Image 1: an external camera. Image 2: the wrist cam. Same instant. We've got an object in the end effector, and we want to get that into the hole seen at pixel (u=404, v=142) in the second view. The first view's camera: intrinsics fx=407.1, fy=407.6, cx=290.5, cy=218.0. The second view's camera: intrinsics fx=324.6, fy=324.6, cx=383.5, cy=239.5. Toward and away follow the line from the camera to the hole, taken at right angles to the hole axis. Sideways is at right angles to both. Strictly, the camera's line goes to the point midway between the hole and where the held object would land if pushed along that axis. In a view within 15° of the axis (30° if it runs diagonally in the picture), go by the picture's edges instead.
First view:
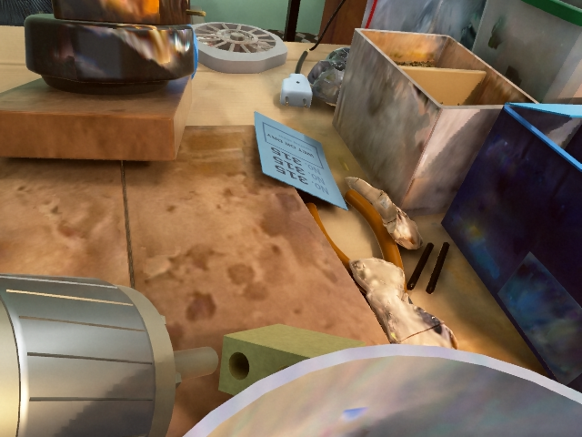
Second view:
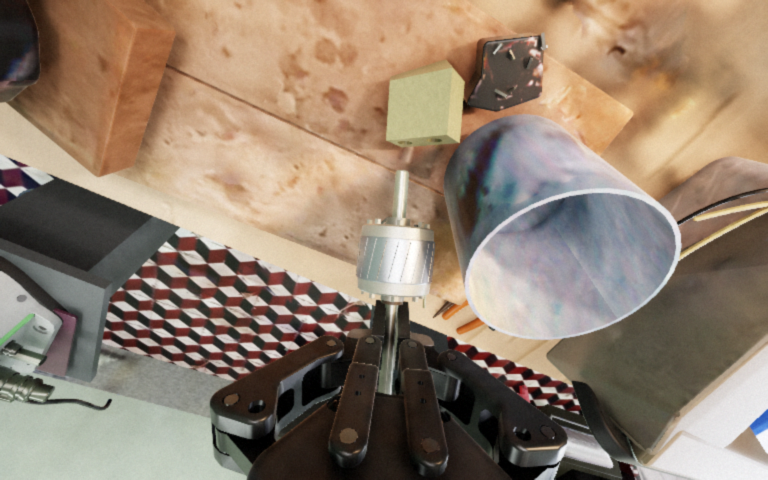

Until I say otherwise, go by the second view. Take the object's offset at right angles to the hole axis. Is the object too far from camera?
No
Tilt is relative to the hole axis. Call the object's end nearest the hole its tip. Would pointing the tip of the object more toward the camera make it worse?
No
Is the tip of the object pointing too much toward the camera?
No
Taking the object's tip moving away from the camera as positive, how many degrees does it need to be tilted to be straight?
-4°
